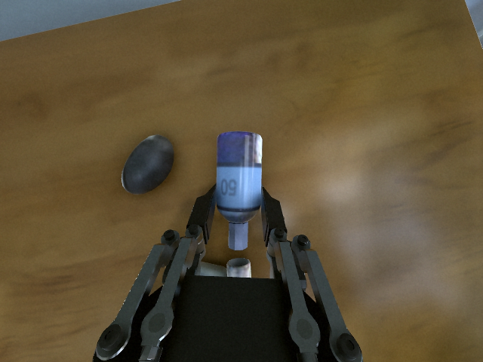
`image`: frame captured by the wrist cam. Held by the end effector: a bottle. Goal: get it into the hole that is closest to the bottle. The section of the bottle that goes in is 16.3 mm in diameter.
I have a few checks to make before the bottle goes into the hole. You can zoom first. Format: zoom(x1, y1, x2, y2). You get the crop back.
zoom(180, 170, 320, 310)
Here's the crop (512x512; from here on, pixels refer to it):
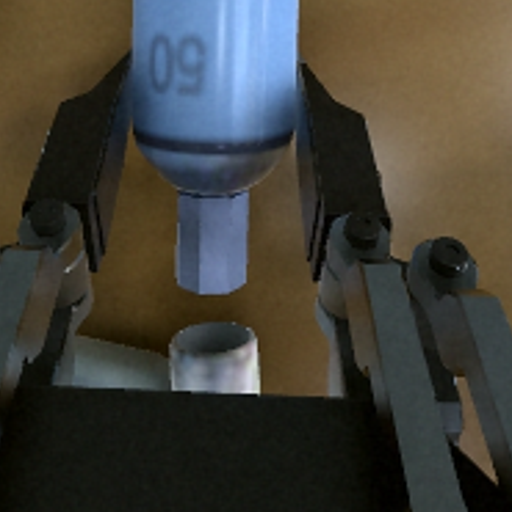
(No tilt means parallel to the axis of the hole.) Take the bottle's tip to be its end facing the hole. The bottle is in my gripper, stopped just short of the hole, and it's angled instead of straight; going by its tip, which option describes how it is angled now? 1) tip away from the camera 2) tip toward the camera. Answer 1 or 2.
1
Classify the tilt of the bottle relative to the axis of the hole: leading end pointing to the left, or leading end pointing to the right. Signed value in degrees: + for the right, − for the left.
-3.5
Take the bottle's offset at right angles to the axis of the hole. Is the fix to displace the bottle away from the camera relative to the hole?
Yes
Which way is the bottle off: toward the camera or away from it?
Toward the camera, 10 mm.
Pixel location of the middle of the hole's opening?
(213, 337)
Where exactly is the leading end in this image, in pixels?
(210, 278)
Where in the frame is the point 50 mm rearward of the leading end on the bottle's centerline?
(214, 73)
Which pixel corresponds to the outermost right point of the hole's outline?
(250, 334)
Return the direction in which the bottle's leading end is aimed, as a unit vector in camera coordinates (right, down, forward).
[-0.02, 1.00, 0.06]
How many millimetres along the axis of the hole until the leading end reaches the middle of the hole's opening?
18 mm
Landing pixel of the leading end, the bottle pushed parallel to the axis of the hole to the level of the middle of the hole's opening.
(214, 353)
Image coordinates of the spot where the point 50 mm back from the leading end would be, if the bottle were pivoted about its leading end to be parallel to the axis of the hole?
(201, 72)
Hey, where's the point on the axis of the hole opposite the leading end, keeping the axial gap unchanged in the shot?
(210, 265)
